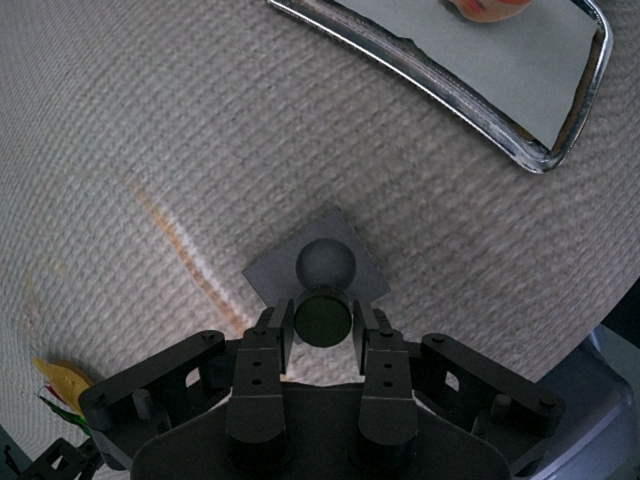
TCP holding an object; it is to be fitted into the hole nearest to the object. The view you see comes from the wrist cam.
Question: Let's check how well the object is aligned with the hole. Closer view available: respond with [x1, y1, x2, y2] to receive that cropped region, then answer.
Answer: [250, 190, 420, 360]
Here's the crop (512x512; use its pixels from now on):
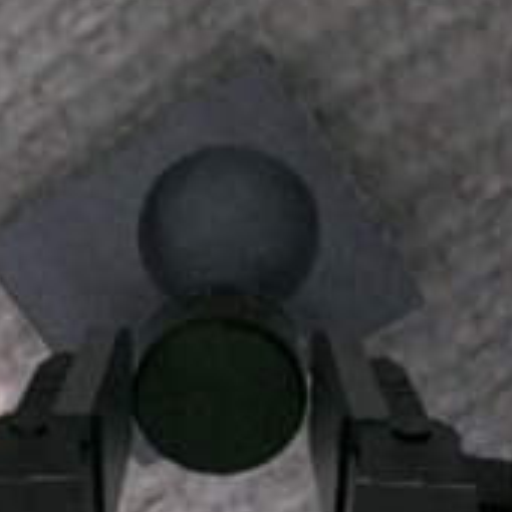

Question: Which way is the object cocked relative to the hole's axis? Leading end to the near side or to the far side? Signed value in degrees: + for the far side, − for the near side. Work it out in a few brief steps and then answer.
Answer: If it were straight, the object would be seen about 24° from end-on
It's seen about 24° from end-on
Its tail end leans 24 - 24 = 0°
Final answer: 0

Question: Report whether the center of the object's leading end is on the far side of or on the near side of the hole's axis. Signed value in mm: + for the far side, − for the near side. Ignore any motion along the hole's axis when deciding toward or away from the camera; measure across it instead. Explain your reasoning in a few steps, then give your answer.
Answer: Leading end at (220, 360), hole at (228, 234)
Gap along the axis ≈ 15.8 mm
Pushed straight in, it lands at (222, 328)
Its miss has a component of 93.4 px to the far side
Scale that way ≈ 4.76 px/mm
Offset = 93.4 / 4.76 = 19.6 mm
Final answer: 19.6
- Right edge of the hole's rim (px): (320, 239)
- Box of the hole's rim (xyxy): [137, 144, 320, 320]
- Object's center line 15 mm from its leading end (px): (219, 395)
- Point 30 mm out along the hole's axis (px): (226, 286)
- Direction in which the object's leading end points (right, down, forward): [0.02, -0.20, 0.98]
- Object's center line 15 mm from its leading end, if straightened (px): (218, 395)
